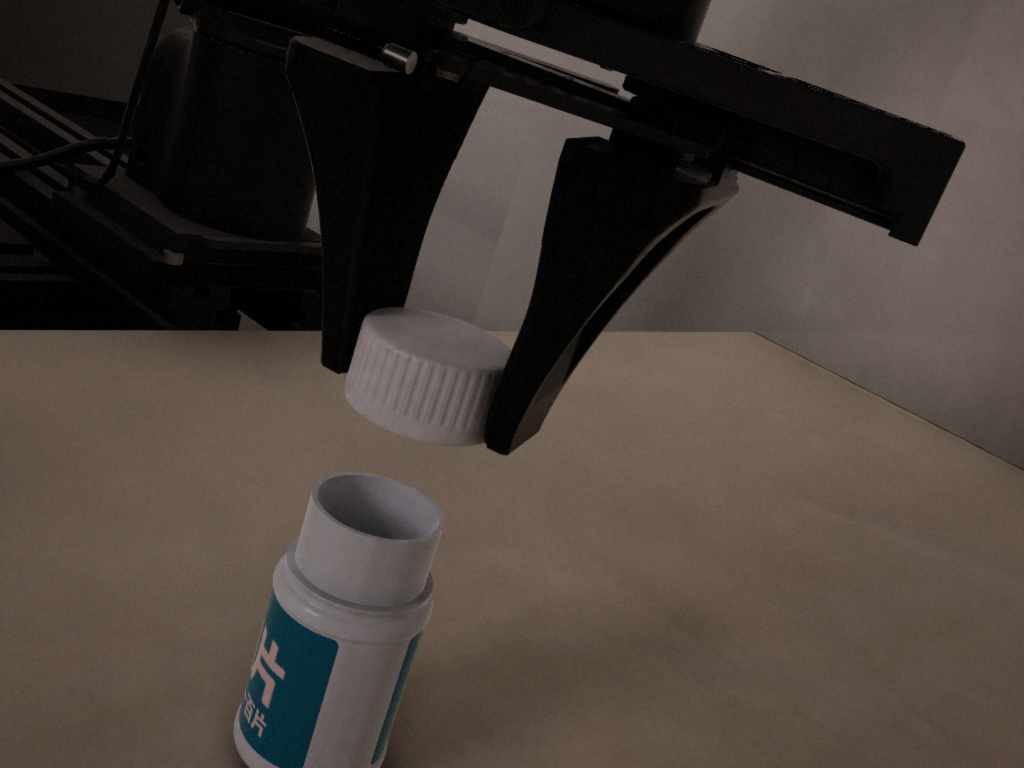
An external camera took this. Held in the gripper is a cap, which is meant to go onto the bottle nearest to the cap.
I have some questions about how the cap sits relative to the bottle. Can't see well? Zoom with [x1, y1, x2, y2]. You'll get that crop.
[260, 310, 550, 600]
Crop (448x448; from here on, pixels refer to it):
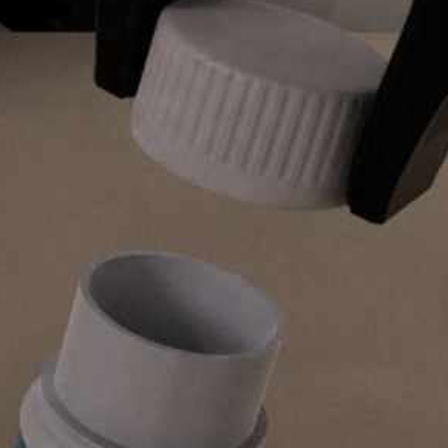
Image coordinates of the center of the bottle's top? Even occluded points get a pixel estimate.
[184, 302]
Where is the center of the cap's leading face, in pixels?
[248, 153]
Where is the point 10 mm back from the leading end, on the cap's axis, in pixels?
[267, 92]
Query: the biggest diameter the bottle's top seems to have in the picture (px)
211
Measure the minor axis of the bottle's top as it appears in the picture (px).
97
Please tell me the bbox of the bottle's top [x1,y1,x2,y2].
[79, 250, 285, 359]
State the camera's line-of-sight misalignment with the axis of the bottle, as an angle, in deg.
63
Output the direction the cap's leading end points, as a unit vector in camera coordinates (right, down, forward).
[-0.30, 0.90, 0.33]
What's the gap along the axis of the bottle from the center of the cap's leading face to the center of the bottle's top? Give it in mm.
23 mm
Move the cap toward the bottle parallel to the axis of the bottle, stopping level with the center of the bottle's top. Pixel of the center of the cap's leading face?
[208, 286]
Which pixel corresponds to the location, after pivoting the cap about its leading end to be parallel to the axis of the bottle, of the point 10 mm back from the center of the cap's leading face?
[267, 92]
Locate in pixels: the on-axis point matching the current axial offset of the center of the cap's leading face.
[224, 165]
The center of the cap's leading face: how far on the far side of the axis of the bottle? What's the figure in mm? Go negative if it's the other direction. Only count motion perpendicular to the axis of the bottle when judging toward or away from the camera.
7
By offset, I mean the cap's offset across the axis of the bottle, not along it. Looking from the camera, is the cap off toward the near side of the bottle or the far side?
Far side
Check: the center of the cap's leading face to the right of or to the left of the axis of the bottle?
Right
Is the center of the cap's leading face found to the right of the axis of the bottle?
Yes
